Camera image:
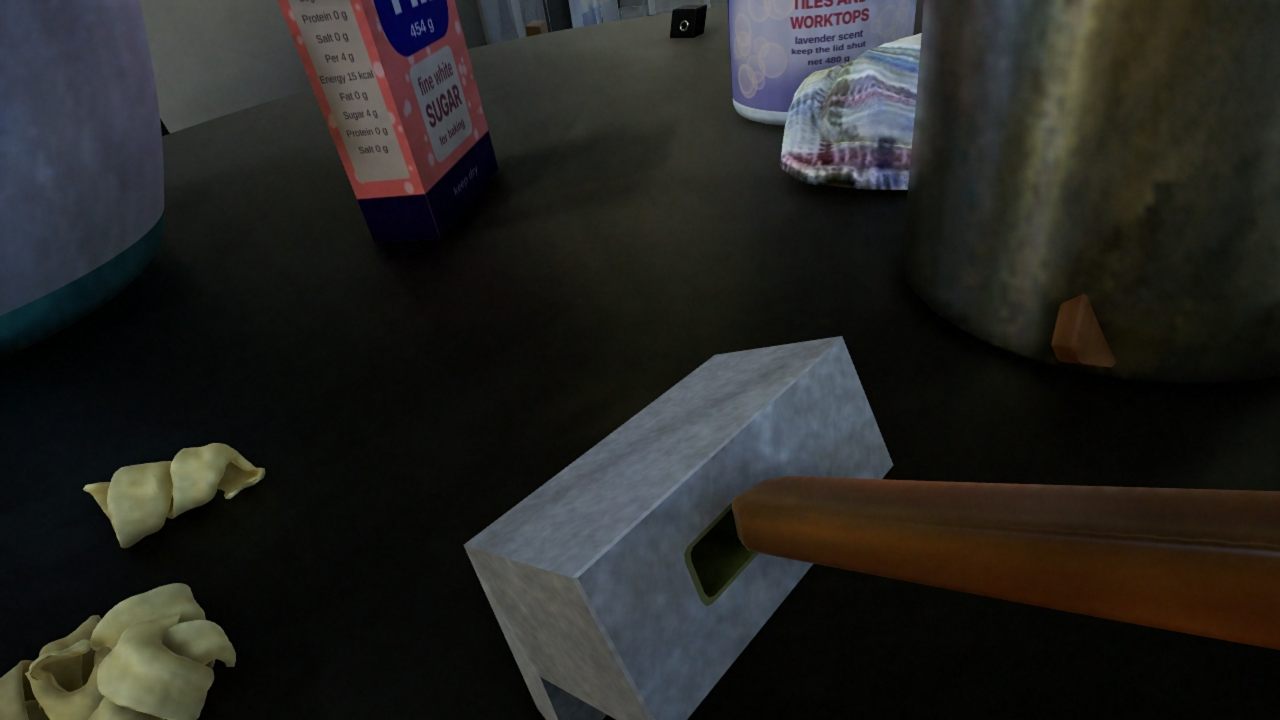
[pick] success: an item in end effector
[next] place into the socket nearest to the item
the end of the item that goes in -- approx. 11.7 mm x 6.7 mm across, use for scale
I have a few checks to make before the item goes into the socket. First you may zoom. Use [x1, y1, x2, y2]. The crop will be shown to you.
[550, 160, 1090, 700]
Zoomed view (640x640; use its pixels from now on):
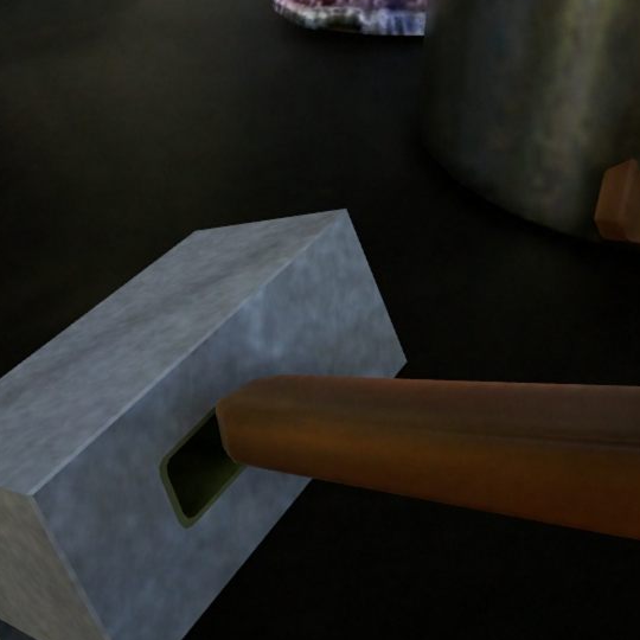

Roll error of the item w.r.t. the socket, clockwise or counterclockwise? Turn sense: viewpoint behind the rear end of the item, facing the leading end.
Clockwise

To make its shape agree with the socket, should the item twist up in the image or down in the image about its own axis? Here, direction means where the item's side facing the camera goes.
Down

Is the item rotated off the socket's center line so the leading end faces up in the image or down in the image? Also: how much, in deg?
1° up

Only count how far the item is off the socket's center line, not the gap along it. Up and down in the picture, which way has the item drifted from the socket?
Up

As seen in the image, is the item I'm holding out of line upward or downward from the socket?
upward

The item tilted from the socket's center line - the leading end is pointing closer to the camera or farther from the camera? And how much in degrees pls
1° closer

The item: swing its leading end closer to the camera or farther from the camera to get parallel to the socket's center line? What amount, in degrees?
1° farther

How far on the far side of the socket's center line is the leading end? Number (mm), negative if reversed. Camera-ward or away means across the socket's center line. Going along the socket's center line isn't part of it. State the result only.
-2.5

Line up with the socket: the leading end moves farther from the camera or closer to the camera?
Farther

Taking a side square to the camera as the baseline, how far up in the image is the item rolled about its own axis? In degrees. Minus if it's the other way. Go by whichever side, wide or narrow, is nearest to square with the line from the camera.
-29

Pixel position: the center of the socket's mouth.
(208, 460)

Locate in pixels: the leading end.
(236, 414)

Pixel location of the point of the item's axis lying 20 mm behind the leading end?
(397, 434)

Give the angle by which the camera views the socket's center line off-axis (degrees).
46

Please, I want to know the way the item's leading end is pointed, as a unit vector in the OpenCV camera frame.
[-0.62, 0.08, 0.78]

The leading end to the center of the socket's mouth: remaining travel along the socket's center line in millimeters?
6.1 mm

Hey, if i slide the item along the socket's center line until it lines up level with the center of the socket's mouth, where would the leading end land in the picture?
(198, 410)

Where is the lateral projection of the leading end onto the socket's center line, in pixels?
(246, 467)

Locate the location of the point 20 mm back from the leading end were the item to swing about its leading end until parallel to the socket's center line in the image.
(395, 431)
